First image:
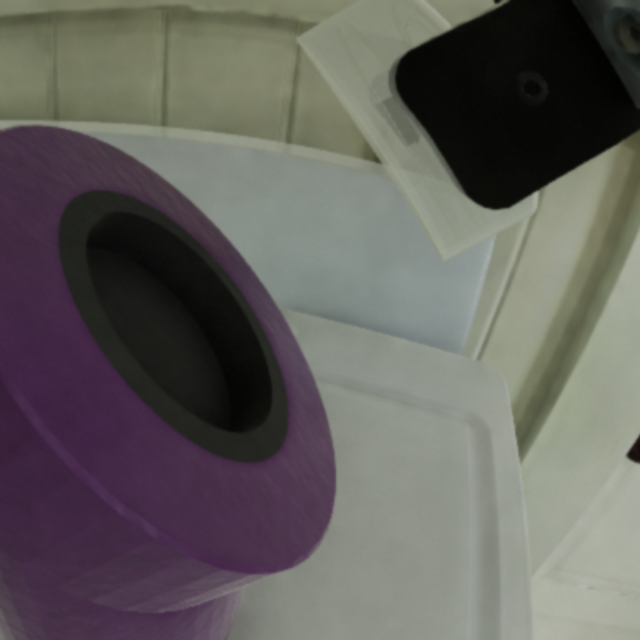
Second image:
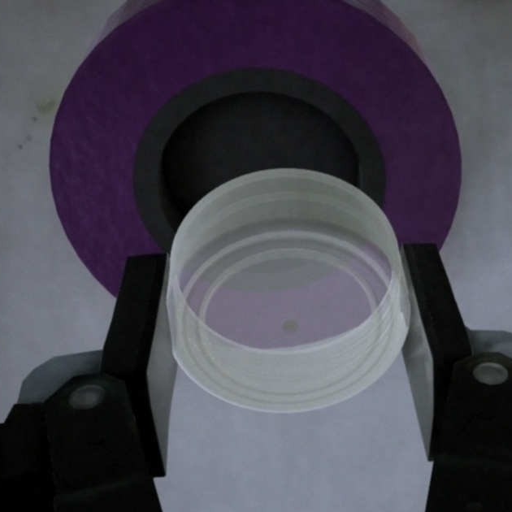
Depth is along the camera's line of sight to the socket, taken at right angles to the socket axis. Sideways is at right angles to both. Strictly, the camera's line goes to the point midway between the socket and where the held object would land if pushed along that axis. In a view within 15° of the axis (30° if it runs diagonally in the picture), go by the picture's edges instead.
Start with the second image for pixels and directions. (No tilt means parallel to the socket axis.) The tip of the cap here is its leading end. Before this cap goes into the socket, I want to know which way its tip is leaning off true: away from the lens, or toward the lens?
Toward the lens

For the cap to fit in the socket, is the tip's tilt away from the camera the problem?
No

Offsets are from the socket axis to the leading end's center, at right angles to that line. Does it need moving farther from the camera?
Yes.

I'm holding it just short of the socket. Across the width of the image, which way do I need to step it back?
To the left.
